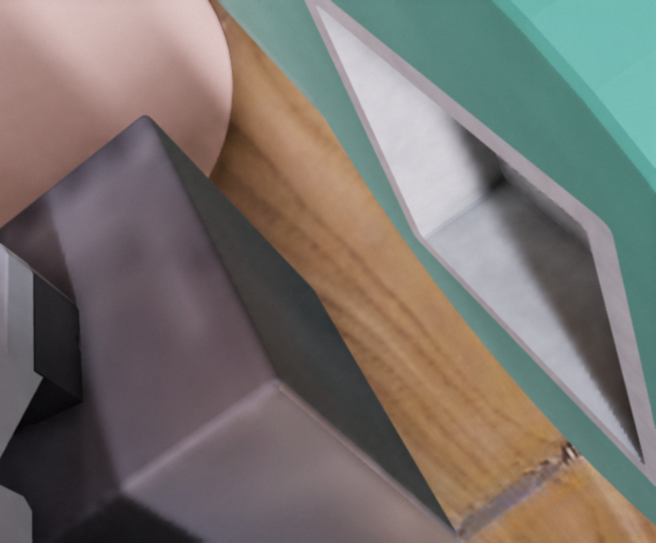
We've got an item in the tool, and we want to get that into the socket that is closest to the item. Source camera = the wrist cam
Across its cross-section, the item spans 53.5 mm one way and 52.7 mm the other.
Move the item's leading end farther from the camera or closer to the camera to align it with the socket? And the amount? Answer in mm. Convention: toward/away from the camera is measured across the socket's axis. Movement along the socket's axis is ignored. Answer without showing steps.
3 mm farther
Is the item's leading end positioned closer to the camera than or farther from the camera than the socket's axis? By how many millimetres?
3 mm closer
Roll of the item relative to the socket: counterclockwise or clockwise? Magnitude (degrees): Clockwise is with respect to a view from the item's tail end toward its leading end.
1 degree counterclockwise
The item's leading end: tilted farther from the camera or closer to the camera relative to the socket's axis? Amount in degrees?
9 degrees closer
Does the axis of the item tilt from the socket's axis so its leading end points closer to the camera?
yes
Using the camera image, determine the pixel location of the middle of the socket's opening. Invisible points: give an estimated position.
(478, 233)
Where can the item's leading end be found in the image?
(302, 323)
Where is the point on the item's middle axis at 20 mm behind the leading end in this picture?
(190, 402)
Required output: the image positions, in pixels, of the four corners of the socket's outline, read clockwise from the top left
(314, 2), (585, 228), (646, 467), (421, 235)
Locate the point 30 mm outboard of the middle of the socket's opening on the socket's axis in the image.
(303, 354)
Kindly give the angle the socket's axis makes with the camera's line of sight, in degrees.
78
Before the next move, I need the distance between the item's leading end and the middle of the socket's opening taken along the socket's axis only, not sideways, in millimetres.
28
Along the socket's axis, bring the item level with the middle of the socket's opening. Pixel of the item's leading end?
(467, 209)
